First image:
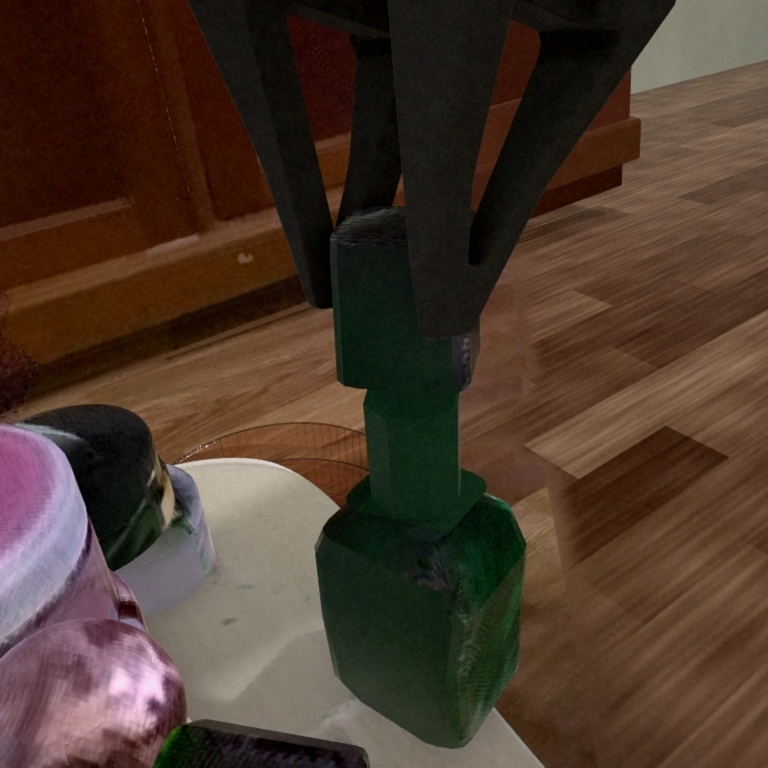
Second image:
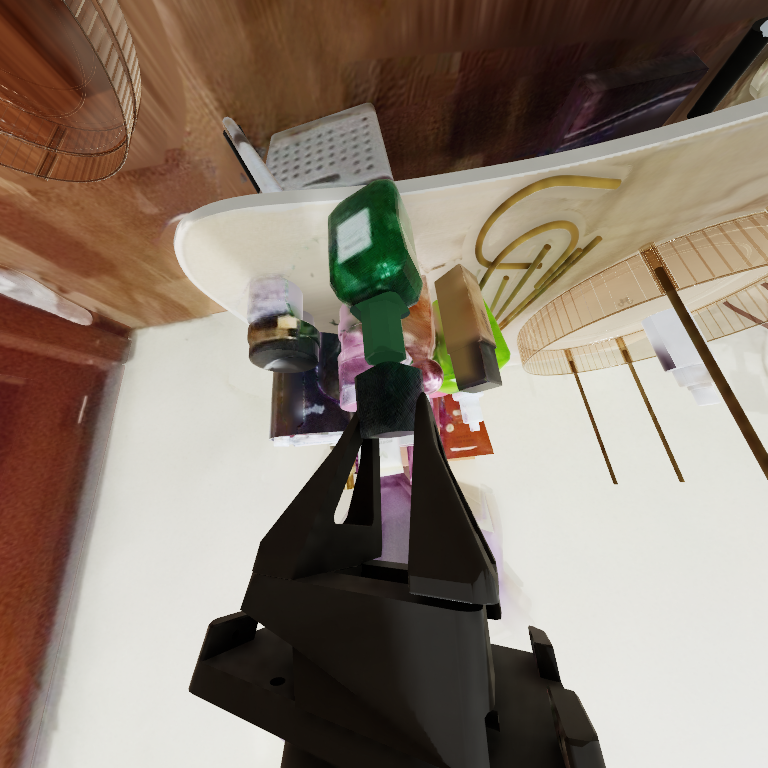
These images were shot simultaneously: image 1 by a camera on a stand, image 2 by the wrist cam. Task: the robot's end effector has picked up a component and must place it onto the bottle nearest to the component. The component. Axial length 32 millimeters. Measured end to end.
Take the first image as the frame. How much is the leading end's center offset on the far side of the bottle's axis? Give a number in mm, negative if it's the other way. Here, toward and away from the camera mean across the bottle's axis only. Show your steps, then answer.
The first image: leading end at (410, 359), bottle at (411, 394)
The second image: leading end at (387, 374), bottle at (386, 358)
Let g be the gap along the axis, d the offset away from the first image's camera, and s the offset to the right in the first image
s ≈ 0.1 mm
In the first image it looks 8.0 mm out along the axis: 0.84 g + 0.54 d = 8.0
In the second image it looks 0.0 mm across the axis (right is positive): -0.86 d + 0.51 s = 0.0
Solving: g = 9.5 mm, d = 0.1 mm
Answer: 0.1

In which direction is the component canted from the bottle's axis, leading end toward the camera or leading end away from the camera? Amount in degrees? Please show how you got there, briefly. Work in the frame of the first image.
Leading end at (410, 359)
30 mm back along its center line: (405, 234)
If it were straight, that would be at (404, 235)
The difference has a component of 1.0 px away from the camera
At about 1.66 px/mm, that's 1.0 / 1.66 = 0.6 mm
Its tail end leans asin(0.6 / 30) = 1° that way, so its leading end points toward the camera
Answer: toward, 1°

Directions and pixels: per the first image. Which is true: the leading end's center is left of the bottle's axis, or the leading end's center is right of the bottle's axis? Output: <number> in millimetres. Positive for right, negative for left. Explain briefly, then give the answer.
Leading end at (410, 359), bottle at (411, 394)
Gap along the axis ≈ 9.4 mm
Pushed straight on, it lands at (412, 394)
Its miss has a component of 0.5 px right
Scale that way ≈ 4.21 px/mm
Offset = 0.5 / 4.21 = 0.1 mm
Answer: 0.1

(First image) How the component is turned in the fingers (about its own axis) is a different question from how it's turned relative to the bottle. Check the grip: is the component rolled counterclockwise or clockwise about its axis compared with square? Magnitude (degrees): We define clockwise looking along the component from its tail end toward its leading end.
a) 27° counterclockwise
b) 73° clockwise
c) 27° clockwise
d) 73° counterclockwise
a
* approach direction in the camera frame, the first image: [0.06, 0.85, 0.52]
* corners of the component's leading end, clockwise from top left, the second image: (350, 379), (386, 359), (426, 370), (389, 386)
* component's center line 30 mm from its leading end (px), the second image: (393, 430)
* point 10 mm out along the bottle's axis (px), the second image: (388, 375)
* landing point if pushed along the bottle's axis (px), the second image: (386, 358)

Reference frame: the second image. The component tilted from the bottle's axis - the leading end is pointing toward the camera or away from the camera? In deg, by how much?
away, 1°
